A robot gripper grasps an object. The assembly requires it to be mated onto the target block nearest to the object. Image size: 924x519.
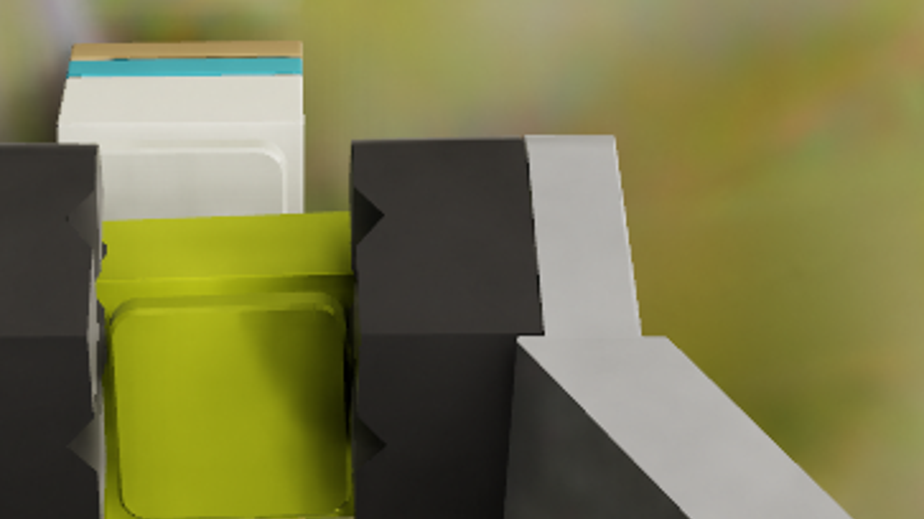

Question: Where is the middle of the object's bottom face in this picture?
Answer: (231, 334)
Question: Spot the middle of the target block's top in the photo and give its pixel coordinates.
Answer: (181, 306)
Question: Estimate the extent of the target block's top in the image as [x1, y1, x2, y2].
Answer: [70, 148, 289, 457]
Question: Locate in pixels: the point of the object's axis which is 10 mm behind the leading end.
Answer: (230, 404)
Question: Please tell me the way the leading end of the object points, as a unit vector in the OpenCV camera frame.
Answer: [0.09, -0.38, 0.92]
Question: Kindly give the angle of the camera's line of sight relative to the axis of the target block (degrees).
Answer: 23.0°
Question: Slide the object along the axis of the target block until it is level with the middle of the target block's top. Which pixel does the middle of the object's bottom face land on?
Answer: (234, 266)
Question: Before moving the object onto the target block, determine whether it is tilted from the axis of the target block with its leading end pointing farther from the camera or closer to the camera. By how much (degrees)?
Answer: closer, 0.7°
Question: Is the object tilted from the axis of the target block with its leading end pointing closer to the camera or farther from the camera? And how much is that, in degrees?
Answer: closer, 0.7°
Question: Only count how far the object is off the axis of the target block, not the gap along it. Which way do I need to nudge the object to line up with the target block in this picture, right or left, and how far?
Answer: Left, 3.2 mm
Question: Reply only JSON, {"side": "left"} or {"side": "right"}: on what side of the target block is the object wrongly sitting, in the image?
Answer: {"side": "right"}
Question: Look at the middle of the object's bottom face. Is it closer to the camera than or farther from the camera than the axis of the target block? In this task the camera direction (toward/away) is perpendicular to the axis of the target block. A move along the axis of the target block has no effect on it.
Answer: closer
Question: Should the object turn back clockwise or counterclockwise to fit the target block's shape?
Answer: clockwise
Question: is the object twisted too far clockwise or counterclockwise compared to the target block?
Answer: counterclockwise
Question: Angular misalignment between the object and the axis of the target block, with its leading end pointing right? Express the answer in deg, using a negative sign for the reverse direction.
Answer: -0.7
